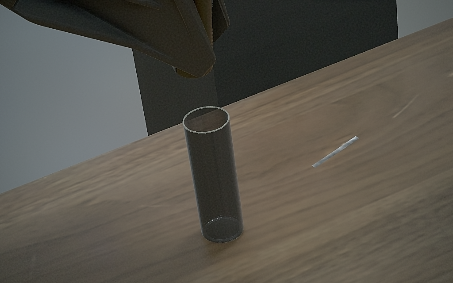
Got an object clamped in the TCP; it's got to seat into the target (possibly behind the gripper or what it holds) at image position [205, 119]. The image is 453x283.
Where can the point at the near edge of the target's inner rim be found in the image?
(207, 131)

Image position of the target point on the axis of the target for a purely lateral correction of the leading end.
(197, 64)

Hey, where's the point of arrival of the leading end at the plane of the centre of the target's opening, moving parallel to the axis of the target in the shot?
(201, 120)

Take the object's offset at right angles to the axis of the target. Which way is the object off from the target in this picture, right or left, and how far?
Left, 2 mm

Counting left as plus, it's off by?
2 mm

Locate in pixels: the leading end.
(192, 65)

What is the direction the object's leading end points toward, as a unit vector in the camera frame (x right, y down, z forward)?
[0.00, 0.68, 0.73]

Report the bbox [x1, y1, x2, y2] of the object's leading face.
[172, 51, 213, 79]

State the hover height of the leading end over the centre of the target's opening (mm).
26 mm

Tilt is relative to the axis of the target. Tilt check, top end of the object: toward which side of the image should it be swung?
Left

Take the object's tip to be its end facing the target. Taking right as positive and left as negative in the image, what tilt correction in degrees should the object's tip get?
5.3°

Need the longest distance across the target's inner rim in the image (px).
45 px

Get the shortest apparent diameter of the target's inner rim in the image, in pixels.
24 px

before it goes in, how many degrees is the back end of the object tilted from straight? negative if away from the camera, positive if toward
+13.2°

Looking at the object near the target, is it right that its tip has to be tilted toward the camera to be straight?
Yes
